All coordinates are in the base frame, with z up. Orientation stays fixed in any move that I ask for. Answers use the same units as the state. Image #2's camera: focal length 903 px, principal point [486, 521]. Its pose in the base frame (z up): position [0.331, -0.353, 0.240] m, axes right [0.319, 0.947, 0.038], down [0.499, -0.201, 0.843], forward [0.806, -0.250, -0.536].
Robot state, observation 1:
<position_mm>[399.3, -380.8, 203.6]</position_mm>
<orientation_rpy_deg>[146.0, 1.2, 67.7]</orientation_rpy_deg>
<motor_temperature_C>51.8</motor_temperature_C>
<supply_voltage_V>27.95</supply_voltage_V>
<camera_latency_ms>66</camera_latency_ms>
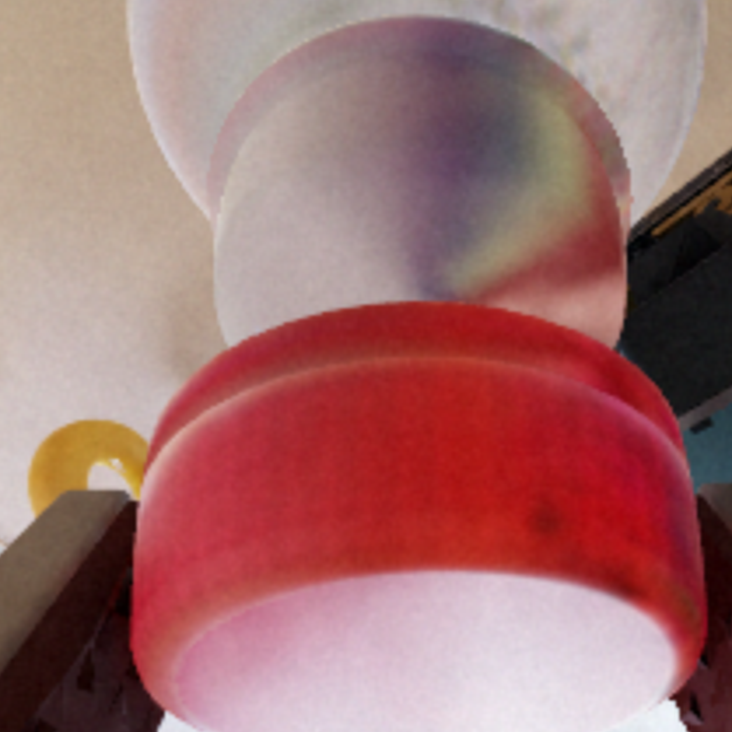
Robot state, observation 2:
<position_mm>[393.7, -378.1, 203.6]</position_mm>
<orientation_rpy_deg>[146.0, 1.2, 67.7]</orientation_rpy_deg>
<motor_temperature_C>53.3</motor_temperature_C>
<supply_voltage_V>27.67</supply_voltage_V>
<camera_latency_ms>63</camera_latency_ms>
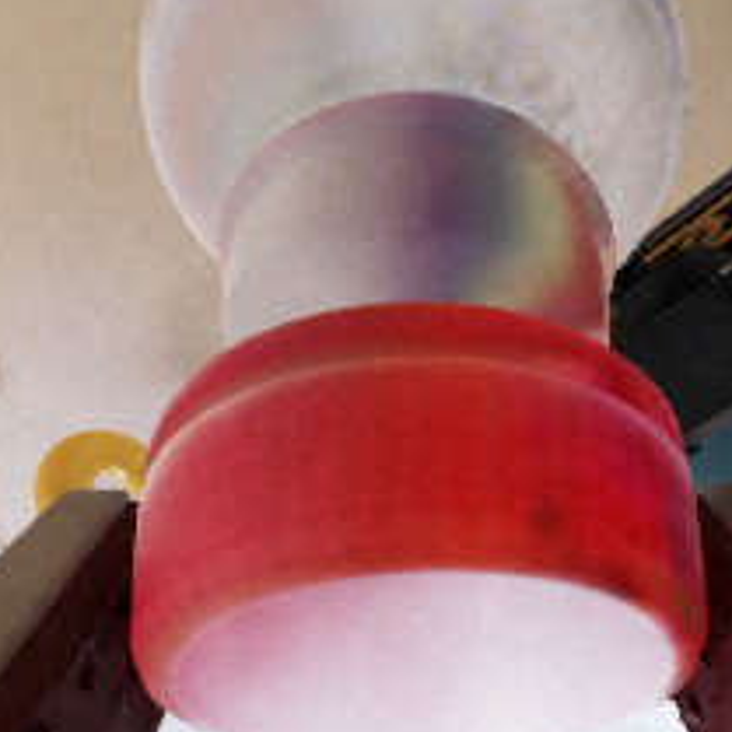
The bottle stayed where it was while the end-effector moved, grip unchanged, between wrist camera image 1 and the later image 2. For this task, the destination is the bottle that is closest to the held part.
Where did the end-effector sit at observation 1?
[399.3, -380.8, 203.6]
